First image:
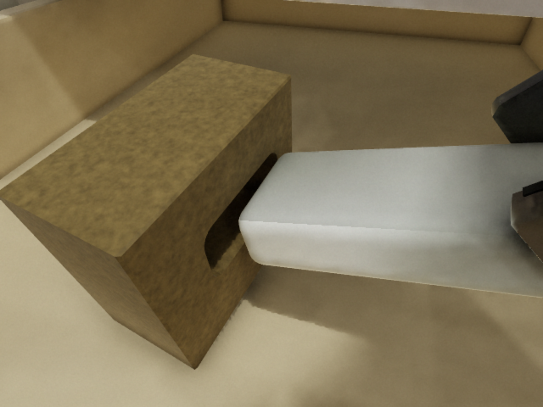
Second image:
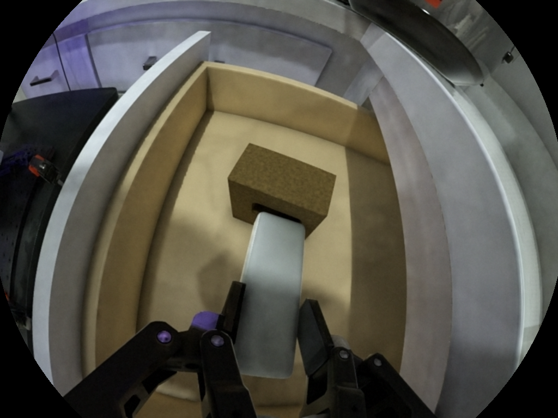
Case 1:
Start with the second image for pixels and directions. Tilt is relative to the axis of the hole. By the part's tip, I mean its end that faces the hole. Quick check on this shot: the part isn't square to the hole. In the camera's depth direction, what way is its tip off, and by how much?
Away from the camera, 15°
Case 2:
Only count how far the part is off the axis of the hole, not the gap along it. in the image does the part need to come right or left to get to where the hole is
left
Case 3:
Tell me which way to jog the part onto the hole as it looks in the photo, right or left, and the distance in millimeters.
Left, 5.1 millimeters
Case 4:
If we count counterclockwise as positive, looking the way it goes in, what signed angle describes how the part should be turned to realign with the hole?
7°
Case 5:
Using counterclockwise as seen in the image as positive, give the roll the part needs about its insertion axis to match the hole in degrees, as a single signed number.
7
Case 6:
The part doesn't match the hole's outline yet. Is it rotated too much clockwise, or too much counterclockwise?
It's rotated too much clockwise.
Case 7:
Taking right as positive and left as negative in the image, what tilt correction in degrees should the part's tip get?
9°
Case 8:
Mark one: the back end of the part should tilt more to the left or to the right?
left
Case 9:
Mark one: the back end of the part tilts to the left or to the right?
right
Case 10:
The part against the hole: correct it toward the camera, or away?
away
